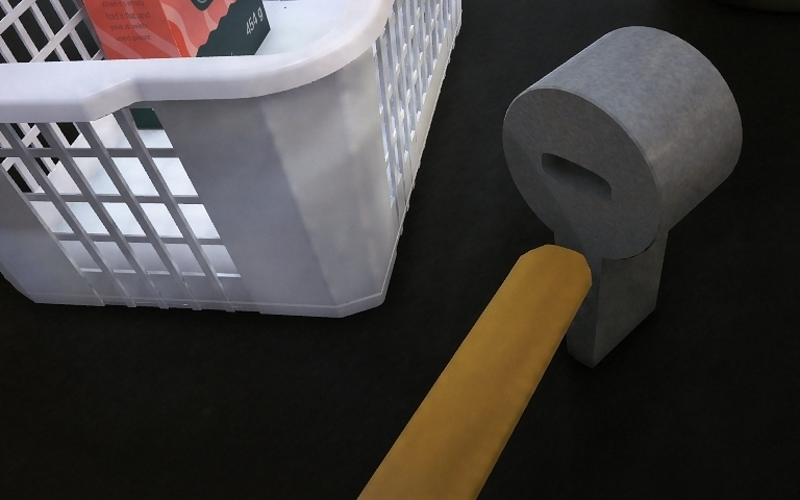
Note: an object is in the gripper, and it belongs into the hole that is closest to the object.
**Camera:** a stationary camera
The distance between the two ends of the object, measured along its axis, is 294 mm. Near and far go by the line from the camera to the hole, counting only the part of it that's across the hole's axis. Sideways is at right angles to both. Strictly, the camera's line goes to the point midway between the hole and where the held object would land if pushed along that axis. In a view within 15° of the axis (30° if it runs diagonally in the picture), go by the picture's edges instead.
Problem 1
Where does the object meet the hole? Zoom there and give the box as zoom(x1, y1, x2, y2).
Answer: zoom(270, 0, 660, 390)
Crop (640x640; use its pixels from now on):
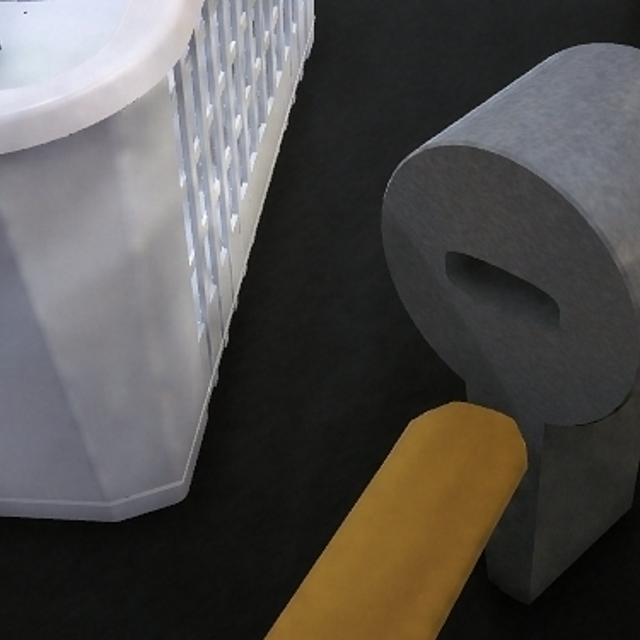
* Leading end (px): (482, 419)
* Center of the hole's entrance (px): (500, 291)
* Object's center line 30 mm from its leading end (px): (399, 560)
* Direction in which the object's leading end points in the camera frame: [0.52, -0.68, 0.51]
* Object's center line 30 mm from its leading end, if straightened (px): (352, 529)
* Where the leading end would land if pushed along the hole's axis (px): (536, 373)
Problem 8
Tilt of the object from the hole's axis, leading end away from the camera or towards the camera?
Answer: Away
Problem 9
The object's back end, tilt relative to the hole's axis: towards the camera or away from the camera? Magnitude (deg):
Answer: Towards, 7°
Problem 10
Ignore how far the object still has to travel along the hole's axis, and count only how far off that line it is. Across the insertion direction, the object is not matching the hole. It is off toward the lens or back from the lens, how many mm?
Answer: Back from the lens, 7 mm.
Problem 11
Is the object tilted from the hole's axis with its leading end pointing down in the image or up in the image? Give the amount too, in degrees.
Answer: Up, 15°
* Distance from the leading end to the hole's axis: 15 mm
